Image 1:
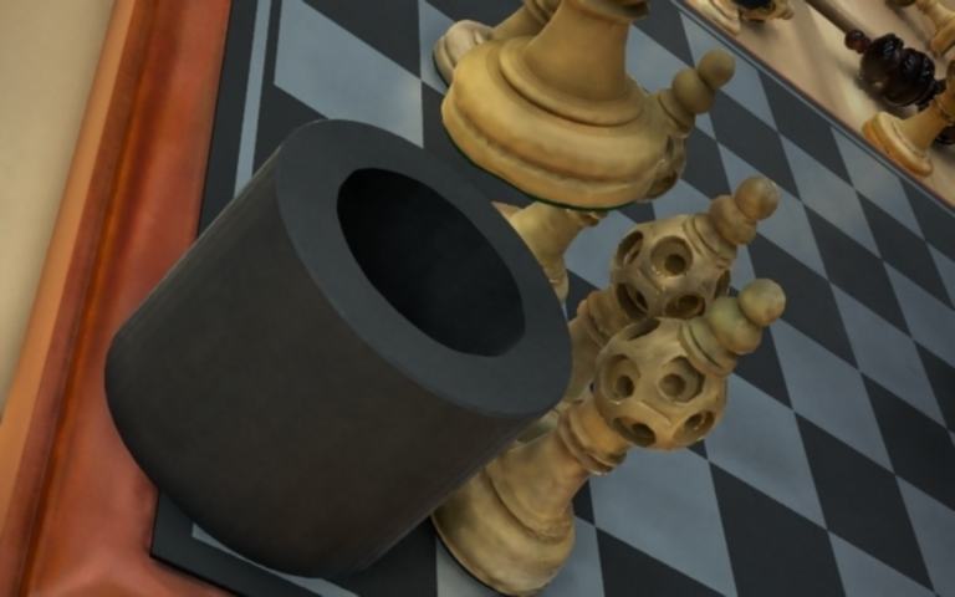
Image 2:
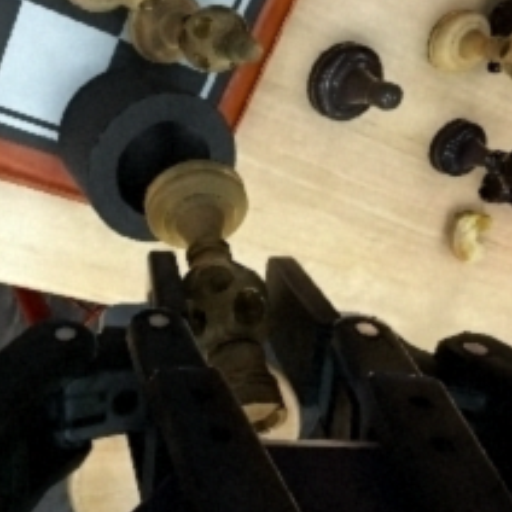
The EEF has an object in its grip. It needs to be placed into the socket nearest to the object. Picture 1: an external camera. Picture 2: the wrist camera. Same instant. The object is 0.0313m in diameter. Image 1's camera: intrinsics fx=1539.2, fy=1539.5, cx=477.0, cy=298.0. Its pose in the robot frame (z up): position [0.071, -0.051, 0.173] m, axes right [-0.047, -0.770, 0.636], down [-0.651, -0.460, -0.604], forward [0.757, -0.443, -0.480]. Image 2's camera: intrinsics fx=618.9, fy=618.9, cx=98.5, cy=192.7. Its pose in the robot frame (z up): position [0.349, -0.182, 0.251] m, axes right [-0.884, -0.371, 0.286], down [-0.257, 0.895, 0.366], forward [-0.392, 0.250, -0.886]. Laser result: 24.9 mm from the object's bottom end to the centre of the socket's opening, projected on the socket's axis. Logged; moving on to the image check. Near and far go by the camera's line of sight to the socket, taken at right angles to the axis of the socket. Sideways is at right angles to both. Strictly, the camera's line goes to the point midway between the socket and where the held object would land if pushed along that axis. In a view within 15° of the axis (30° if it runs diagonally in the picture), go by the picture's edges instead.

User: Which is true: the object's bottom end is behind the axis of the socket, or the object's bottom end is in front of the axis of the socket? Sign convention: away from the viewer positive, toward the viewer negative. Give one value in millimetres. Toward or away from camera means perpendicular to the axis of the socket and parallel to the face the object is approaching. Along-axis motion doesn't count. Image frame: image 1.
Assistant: 1

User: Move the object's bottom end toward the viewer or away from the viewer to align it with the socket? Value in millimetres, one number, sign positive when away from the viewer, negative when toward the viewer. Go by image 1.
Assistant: -1

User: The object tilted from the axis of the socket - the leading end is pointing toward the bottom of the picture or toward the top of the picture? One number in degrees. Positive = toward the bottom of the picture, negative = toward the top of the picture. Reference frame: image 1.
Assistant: 22

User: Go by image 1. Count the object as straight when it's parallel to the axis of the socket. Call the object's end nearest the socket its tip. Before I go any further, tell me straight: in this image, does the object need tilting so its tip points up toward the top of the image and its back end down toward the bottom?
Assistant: Yes

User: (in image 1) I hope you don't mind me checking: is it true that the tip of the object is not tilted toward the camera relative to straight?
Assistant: Yes

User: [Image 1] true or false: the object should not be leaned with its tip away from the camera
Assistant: true
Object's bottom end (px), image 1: [546, 148]
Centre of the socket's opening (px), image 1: [434, 260]
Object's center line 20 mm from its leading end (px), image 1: [593, 23]
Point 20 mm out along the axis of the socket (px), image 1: [522, 172]
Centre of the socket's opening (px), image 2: [164, 170]
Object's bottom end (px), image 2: [193, 195]
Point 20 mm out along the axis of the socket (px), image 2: [188, 191]
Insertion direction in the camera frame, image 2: [-0.29, -0.37, 0.89]
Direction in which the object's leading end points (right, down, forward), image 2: [-0.07, -0.66, 0.75]
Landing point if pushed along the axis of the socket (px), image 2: [163, 169]
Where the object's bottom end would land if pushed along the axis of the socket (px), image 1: [435, 258]
